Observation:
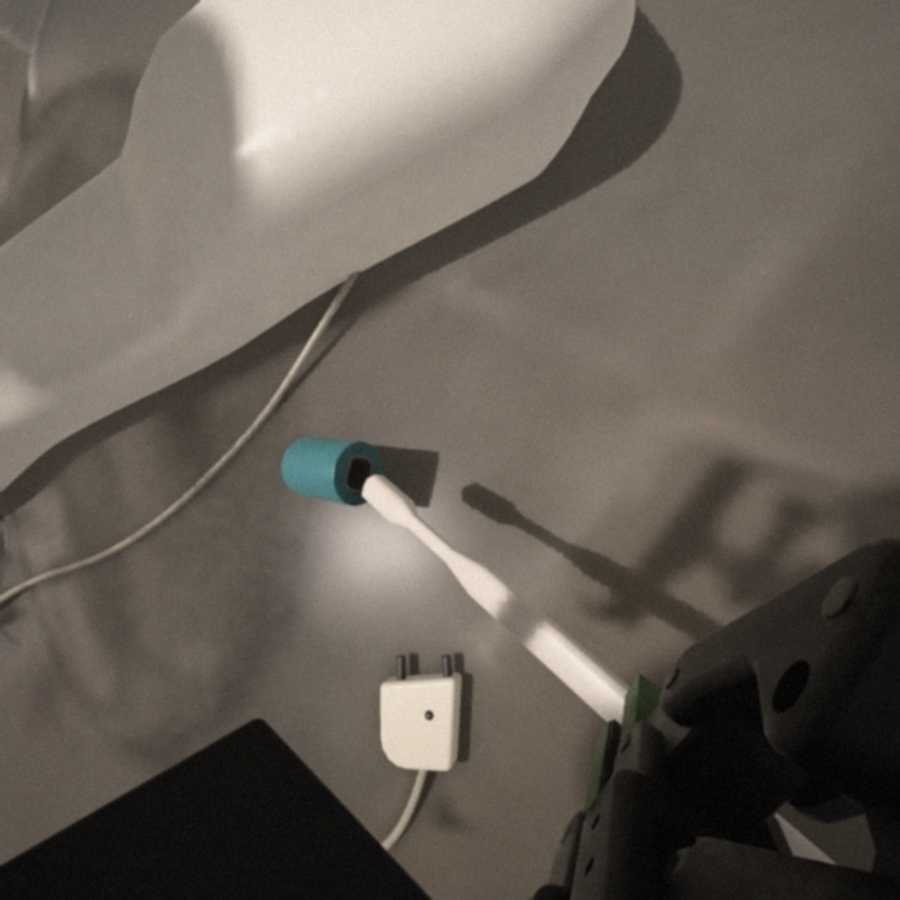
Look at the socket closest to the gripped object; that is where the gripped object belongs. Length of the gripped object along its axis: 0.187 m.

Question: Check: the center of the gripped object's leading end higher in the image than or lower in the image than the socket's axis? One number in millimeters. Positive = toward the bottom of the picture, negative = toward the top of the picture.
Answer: 3.1
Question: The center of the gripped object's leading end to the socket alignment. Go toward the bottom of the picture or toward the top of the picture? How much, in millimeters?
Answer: up, 3.1 mm
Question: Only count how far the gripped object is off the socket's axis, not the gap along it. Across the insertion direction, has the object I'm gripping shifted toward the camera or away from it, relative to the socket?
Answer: It has shifted toward the camera.
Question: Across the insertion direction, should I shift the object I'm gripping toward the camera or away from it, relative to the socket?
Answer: I should shift it away from the camera.
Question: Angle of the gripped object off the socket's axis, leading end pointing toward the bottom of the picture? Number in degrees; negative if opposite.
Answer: -24
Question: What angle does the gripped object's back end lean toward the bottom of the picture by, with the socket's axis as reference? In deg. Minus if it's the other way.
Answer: 24
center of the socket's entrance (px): (359, 473)
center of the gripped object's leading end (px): (368, 482)
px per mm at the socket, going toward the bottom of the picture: 2.1
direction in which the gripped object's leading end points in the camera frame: [-0.66, -0.46, 0.59]
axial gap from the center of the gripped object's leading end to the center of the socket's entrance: 15.4 mm
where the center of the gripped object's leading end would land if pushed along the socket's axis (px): (345, 478)
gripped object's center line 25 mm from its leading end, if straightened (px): (410, 489)
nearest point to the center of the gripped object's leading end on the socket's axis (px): (382, 477)
